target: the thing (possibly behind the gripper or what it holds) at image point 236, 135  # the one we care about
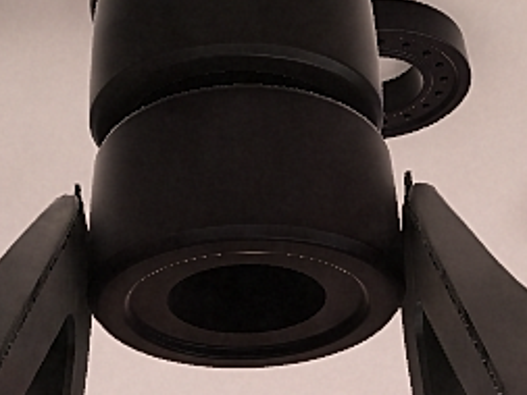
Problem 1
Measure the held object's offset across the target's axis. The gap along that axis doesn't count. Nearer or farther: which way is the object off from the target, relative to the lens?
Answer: Farther
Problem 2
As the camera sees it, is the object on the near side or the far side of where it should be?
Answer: the far side
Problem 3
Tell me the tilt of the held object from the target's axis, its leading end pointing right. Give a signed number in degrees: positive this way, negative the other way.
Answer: 0
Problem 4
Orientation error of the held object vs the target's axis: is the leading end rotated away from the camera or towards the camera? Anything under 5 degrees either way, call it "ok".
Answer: ok
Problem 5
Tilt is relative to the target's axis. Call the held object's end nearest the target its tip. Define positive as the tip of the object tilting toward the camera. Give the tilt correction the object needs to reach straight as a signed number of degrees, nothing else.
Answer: 2
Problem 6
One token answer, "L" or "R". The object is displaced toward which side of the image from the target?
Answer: R
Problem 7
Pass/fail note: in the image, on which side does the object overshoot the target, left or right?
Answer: Right
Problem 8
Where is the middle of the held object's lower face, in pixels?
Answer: (242, 167)
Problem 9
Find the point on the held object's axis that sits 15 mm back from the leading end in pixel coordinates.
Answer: (245, 256)
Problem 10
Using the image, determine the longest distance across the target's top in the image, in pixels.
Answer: 288
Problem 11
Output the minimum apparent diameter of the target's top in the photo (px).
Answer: 151
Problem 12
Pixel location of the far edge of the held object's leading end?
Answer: (244, 238)
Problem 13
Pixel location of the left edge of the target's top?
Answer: (90, 139)
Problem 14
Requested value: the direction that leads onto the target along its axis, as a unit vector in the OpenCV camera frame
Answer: [-0.02, -0.80, 0.60]
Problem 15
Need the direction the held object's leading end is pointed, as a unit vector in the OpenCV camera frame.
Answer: [-0.02, -0.78, 0.62]
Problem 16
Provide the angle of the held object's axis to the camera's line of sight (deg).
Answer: 58
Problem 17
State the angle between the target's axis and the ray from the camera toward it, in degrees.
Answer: 59
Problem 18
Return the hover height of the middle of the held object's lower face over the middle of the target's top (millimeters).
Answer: 3.4
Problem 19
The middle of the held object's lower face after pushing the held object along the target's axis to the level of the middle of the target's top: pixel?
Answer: (241, 148)
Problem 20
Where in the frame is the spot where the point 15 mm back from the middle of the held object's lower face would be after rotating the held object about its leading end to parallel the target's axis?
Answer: (245, 258)
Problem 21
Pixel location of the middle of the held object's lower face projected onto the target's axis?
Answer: (236, 155)
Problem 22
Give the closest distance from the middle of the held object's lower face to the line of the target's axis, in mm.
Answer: 3.8
